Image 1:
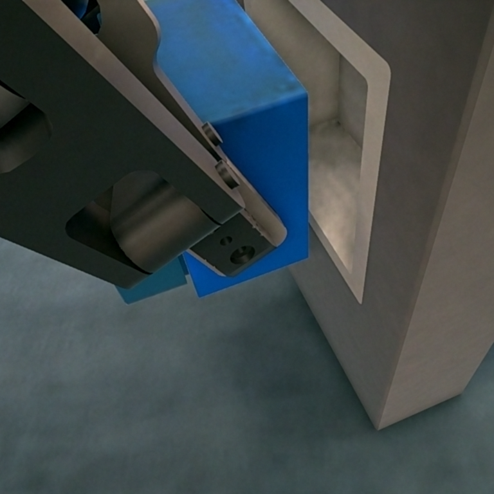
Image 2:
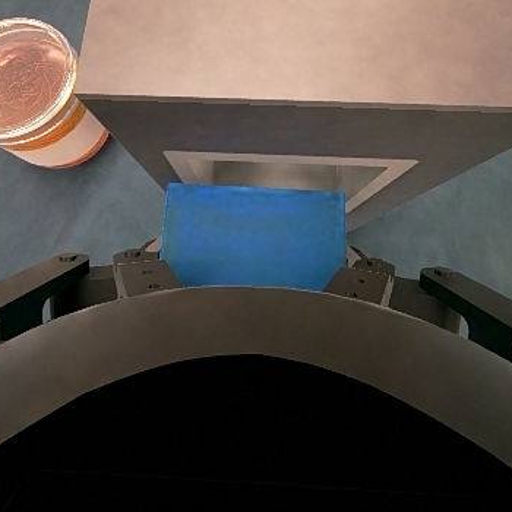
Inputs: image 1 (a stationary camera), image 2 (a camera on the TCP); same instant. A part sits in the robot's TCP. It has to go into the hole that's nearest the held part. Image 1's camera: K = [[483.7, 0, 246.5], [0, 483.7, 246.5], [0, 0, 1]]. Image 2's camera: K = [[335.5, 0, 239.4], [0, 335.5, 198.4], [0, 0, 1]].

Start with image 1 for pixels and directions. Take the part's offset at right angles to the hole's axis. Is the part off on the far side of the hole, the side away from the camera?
Yes
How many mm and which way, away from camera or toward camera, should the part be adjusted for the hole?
10.9 mm toward the camera.
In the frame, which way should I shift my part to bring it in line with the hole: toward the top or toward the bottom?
bottom
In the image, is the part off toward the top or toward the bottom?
Top
